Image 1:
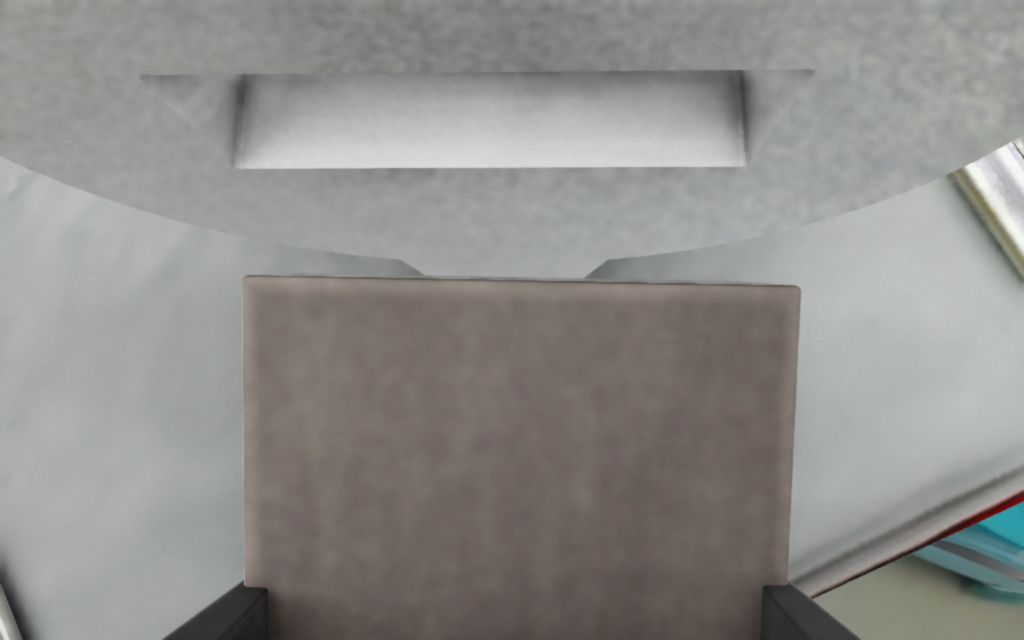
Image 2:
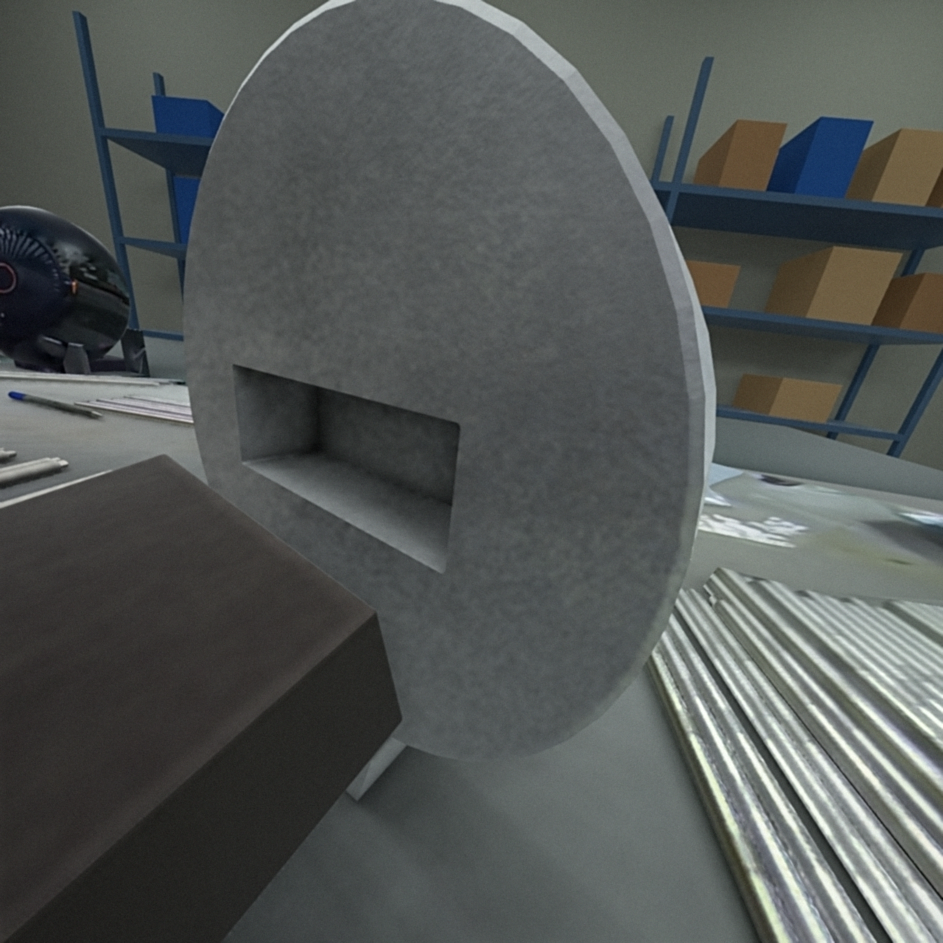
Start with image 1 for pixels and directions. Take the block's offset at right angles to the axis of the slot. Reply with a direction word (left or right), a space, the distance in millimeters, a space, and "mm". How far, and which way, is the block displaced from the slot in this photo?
right 5.3 mm

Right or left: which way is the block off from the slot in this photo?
It's off to the right.

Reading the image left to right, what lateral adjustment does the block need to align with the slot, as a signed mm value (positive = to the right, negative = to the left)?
-5.3 mm

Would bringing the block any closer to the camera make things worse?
No

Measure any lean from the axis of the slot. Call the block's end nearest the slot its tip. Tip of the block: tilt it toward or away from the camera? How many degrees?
Away, 14.4°

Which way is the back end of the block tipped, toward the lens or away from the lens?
Away from the lens

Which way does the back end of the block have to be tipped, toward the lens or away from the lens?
Toward the lens
